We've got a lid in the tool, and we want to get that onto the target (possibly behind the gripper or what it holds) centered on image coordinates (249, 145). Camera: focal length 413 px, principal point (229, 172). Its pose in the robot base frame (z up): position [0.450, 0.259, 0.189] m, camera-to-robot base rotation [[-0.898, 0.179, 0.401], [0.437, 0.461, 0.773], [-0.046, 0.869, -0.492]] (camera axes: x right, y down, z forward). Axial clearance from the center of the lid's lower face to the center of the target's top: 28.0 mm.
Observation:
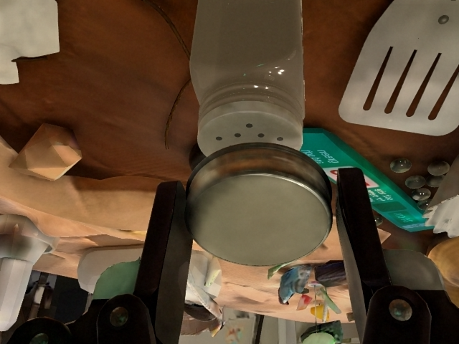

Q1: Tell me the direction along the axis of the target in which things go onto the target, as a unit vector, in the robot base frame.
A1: [0.00, 0.00, -1.00]
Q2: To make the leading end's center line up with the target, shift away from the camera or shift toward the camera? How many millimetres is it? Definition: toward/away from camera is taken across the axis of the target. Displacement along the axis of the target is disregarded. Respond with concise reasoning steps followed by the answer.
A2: Leading end at (257, 197), target at (249, 145)
Gap along the axis ≈ 28.0 mm
Pushed straight on, it lands at (259, 123)
Its miss has a component of 21.6 px toward the camera
Scale that way ≈ 1.61 px/mm
Offset = 21.6 / 1.61 = 13.4 mm
So: away, 13.4 mm
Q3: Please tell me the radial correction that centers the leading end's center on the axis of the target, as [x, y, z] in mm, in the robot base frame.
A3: [8.3, 11.1, 0.0]
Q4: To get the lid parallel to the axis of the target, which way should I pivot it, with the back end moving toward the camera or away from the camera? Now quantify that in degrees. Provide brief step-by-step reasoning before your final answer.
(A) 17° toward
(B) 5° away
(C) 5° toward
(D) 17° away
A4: If it were straight, the lid would be seen about 64° from end-on
It's seen about 47° from end-on
Its back end leans 64 - 47 = 17° toward the camera, so its leading end points away from the camera
So: D
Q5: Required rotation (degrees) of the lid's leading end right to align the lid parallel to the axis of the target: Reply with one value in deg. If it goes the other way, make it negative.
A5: 0
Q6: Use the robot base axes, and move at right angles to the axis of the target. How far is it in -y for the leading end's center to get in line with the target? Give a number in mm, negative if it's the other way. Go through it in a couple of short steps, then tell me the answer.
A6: Move right ≈ -3.2 mm, along [-0.92, 0.40, 0.00]
Move away from the camera ≈ 13.5 mm, along [0.40, 0.92, 0.00]
y: -3.2 × 0.4 + 13.5 × 0.92 = 11.1 mm
So: -11.1
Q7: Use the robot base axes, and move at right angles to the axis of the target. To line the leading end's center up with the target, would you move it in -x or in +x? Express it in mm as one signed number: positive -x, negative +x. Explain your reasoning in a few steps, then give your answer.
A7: Move right ≈ -3.2 mm, along [-0.92, 0.40, 0.00]
Move away from the camera ≈ 13.5 mm, along [0.40, 0.92, 0.00]
x: -3.2 × -0.92 + 13.5 × 0.4 = 8.3 mm
So: -8.3
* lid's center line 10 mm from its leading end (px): (257, 222)
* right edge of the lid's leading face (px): (331, 199)
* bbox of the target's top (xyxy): [197, 112, 302, 171]
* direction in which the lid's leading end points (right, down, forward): [0.06, -0.68, 0.73]
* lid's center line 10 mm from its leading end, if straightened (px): (257, 227)
